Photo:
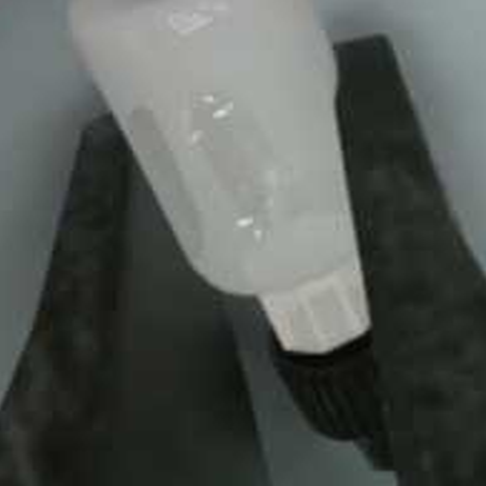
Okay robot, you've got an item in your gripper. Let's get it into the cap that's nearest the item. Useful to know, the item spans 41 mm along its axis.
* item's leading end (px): (328, 314)
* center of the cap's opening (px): (332, 323)
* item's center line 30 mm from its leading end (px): (218, 71)
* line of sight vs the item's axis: 54 degrees
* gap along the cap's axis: 6.6 mm
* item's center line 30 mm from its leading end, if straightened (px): (217, 81)
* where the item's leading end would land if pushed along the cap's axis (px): (347, 356)
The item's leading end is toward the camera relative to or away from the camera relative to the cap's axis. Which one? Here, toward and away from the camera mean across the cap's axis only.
toward
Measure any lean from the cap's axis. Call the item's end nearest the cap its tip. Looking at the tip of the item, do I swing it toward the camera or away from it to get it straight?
Away
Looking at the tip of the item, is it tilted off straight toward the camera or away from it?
Toward
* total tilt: 4 degrees
